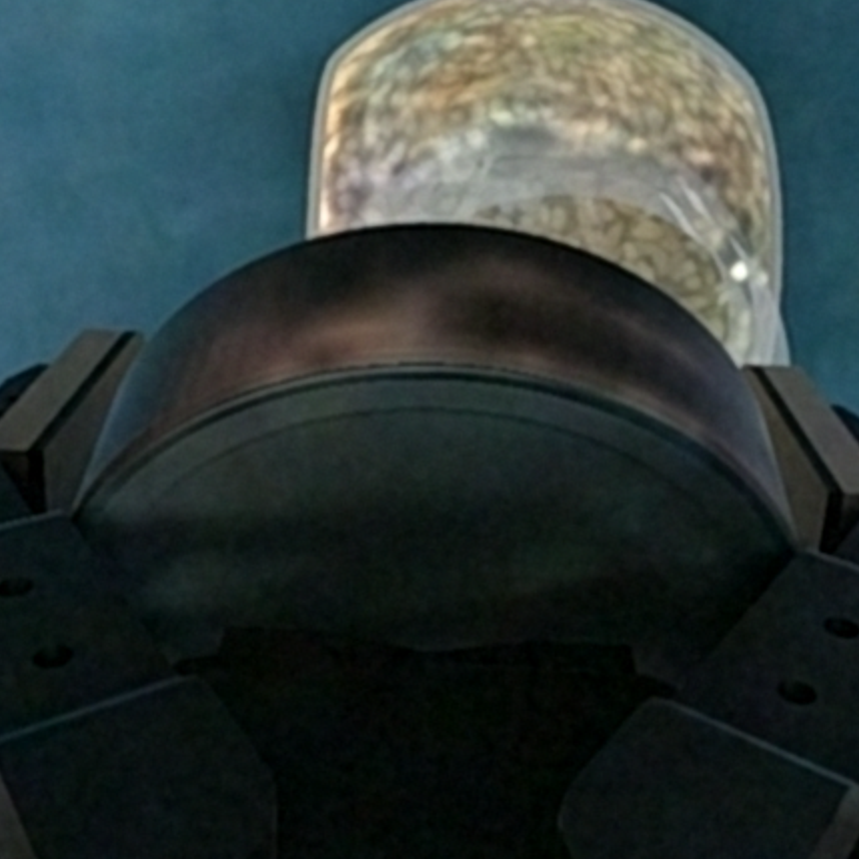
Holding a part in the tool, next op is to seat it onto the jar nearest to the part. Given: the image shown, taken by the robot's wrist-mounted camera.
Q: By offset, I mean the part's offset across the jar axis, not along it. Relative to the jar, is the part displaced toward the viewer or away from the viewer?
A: Toward the viewer
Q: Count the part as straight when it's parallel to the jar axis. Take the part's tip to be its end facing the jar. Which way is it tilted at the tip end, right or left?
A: right
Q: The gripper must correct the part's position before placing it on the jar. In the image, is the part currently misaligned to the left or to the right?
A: To the left
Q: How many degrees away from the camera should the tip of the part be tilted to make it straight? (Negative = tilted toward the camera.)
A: 14°
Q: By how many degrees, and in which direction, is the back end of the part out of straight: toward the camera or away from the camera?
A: 14°, away from the camera
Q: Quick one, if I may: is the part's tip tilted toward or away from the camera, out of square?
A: Toward
